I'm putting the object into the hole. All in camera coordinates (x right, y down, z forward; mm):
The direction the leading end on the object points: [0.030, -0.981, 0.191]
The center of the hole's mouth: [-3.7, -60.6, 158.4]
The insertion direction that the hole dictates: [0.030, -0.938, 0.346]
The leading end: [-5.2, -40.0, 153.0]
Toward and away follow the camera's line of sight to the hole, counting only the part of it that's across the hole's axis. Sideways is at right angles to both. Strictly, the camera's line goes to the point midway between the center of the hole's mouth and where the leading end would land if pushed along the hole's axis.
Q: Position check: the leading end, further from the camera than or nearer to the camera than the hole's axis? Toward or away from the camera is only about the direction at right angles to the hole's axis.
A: Further

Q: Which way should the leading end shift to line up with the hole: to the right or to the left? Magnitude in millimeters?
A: 0.7 mm right

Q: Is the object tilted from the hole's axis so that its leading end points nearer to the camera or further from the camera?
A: Nearer

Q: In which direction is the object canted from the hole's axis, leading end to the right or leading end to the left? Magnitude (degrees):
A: 0°
